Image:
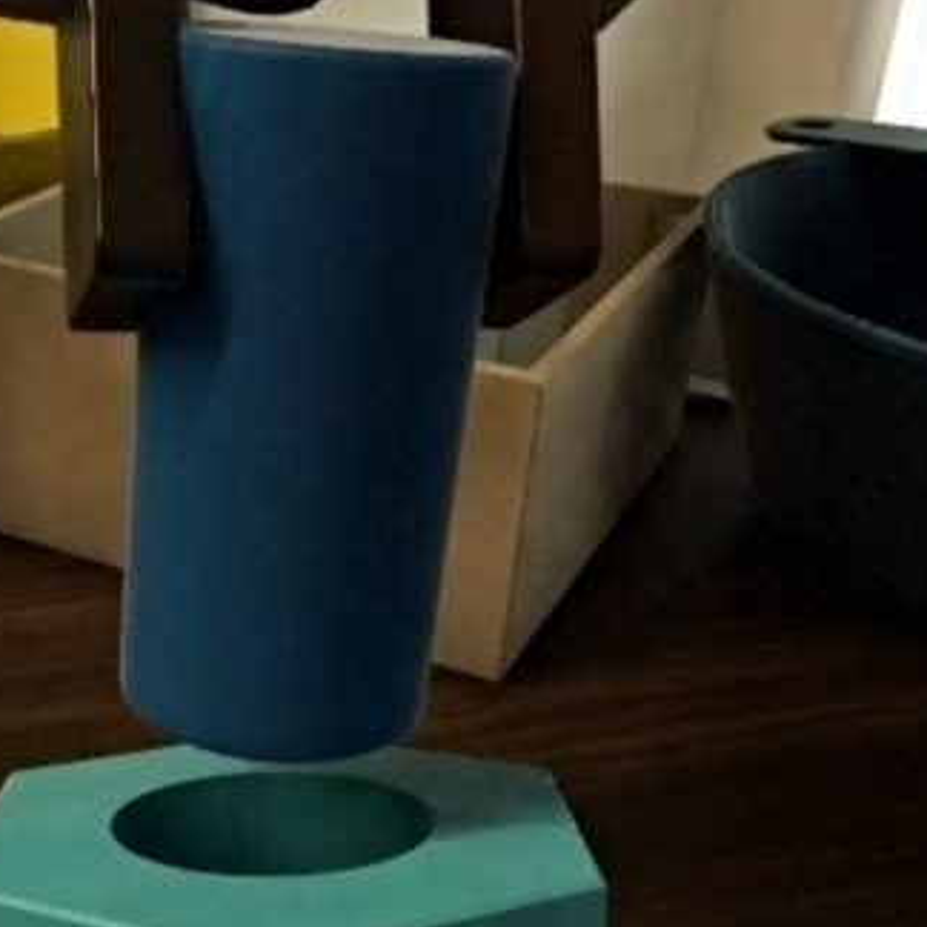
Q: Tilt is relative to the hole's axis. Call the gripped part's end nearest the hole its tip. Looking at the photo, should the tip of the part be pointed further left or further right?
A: It should be pointed further right.
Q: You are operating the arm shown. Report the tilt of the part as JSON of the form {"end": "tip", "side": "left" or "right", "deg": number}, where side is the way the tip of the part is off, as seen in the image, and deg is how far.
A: {"end": "tip", "side": "left", "deg": 6.0}
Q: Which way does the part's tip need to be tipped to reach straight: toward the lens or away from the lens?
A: Toward the lens, by 12.3°.
